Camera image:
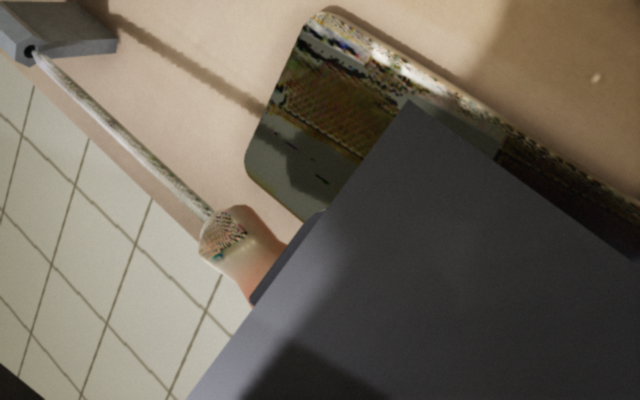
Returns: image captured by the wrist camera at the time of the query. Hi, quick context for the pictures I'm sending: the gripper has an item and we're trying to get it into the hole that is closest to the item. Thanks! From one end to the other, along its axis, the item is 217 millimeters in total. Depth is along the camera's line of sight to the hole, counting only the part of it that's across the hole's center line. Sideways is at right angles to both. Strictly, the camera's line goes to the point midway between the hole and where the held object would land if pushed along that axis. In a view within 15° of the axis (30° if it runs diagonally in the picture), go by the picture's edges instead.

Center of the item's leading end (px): (33,52)
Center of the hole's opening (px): (30,51)
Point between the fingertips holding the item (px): (382,369)
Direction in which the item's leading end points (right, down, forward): [-0.69, -0.54, 0.48]
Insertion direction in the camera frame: [-0.71, -0.59, 0.39]
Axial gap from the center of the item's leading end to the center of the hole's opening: 1.7 mm
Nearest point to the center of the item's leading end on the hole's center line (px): (33,53)
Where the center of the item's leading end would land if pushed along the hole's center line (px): (31,50)
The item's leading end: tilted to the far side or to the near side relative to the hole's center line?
Far side
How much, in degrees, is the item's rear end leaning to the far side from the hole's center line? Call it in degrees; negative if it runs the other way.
-6
